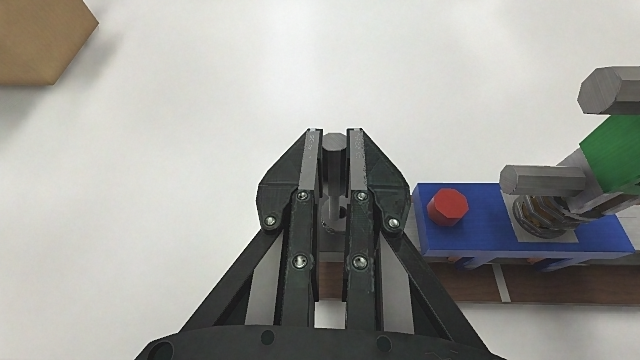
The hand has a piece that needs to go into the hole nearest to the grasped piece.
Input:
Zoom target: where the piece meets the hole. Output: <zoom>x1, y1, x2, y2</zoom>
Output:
<zoom>290, 140, 390, 240</zoom>
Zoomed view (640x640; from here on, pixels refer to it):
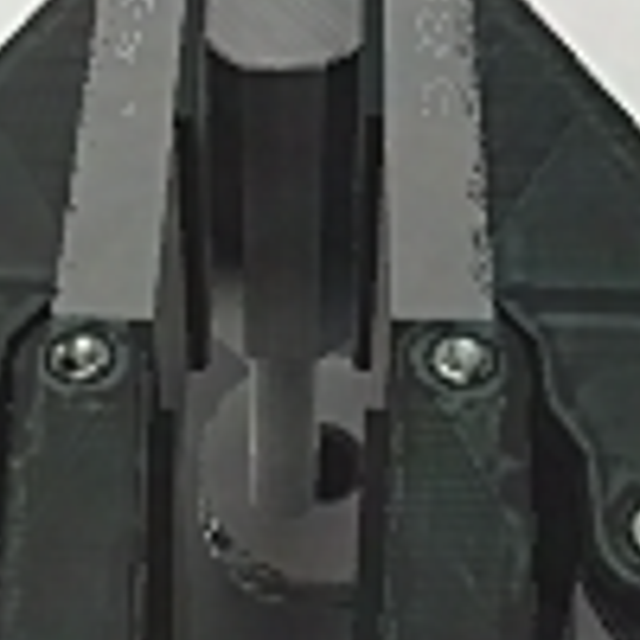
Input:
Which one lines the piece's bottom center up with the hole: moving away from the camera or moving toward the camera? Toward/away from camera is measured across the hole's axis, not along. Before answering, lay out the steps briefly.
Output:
Bottom at [283, 500], hole at [322, 463]
Gap along the axis ≈ 3.5 mm
Pushed straight in, it lands at [282, 515]
Its miss has a component of 54.0 px toward the camera
Scale that way ≈ 9.74 px/mm
Offset = 54.0 / 9.74 = 5.5 mm
Answer: Away
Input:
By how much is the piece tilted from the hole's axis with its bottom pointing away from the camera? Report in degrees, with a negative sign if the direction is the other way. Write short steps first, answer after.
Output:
If it were straight, the piece would be seen about 22° from end-on
It's seen about 39° from end-on
Its back end leans 39 - 22 = 17° away from the camera, so its bottom points toward the camera
Answer: -17
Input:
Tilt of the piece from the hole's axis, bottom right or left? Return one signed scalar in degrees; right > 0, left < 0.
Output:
2
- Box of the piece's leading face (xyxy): [251, 476, 315, 526]
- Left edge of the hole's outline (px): [284, 461]
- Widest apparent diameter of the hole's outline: 75 px
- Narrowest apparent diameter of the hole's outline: 69 px
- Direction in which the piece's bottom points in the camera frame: [0.03, 0.73, 0.68]
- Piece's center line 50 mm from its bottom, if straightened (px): [293, 225]
